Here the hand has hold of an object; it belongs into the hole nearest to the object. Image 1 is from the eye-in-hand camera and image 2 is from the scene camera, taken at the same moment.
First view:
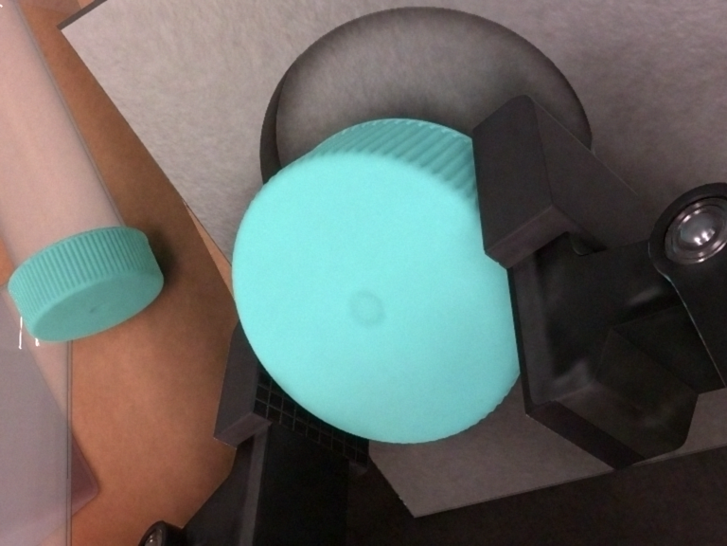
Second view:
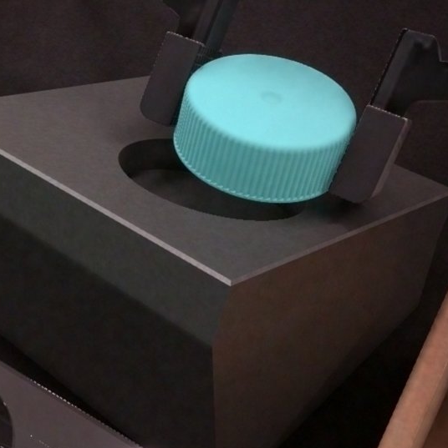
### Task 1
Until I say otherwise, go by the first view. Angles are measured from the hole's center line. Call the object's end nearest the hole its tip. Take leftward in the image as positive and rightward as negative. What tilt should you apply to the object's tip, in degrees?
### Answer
15°
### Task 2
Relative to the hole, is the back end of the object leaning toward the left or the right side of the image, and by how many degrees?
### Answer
Toward the left side, 15 degrees
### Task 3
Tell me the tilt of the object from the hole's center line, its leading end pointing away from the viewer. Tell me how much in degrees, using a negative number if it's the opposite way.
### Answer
7
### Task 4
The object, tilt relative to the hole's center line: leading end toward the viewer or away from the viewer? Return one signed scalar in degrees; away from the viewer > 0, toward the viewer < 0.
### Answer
7
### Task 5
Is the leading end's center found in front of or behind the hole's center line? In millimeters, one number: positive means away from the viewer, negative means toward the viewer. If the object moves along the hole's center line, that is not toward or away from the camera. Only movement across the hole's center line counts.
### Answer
8
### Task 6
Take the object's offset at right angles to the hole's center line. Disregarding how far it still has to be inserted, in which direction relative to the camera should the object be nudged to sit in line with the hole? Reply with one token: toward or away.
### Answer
toward
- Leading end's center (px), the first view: (407, 265)
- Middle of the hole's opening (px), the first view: (421, 176)
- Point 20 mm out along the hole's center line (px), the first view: (398, 268)
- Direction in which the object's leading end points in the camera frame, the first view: [0.40, -0.37, 0.84]
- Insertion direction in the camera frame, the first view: [0.17, -0.55, 0.81]
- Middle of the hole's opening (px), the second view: (212, 176)
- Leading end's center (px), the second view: (257, 148)
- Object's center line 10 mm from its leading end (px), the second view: (268, 109)
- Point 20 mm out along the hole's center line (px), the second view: (237, 85)
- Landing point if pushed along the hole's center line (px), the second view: (248, 179)
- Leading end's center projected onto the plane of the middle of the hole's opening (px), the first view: (415, 235)
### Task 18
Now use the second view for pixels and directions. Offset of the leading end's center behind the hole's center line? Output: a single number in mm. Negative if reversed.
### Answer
4
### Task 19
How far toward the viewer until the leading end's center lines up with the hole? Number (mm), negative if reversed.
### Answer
4
